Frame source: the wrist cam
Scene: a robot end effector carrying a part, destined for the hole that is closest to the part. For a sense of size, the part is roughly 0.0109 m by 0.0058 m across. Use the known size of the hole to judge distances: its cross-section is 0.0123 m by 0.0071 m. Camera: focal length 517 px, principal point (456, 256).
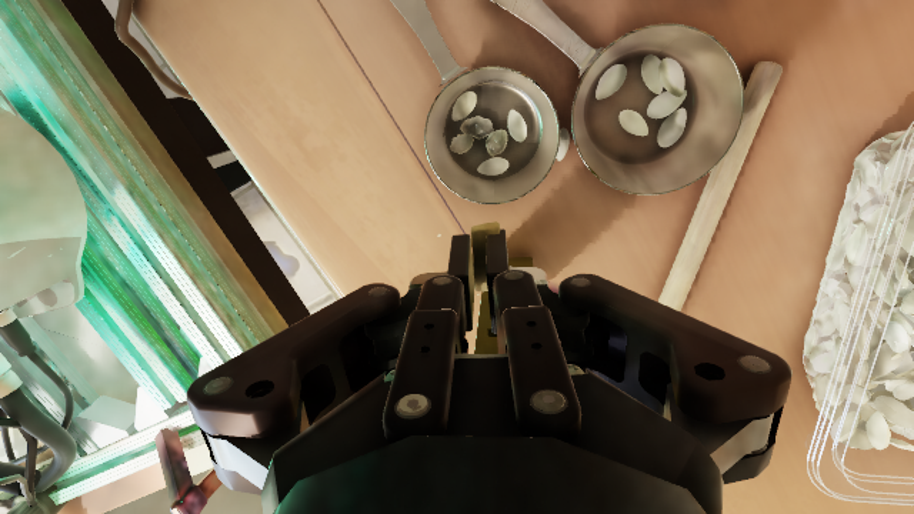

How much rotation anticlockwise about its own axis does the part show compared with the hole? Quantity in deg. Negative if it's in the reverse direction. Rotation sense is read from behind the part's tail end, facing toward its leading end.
+2
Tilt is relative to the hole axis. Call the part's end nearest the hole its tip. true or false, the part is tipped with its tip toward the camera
false
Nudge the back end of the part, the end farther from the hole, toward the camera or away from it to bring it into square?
Away from it
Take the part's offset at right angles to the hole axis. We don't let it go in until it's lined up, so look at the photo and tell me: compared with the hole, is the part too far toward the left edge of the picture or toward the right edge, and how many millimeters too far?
Toward the left edge, 4.7 mm
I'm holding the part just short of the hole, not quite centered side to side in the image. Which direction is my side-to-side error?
Leftward.
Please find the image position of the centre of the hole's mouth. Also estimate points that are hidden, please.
(502, 332)
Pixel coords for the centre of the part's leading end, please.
(487, 290)
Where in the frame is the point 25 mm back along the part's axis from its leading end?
(485, 229)
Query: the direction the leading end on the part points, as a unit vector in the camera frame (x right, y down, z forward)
[0.06, 0.91, 0.41]
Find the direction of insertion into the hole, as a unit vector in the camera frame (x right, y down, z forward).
[0.09, 0.94, 0.34]
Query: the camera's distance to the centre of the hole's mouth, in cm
20.7 cm
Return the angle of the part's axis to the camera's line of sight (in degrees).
62 degrees
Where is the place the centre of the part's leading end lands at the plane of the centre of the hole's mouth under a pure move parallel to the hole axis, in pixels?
(490, 333)
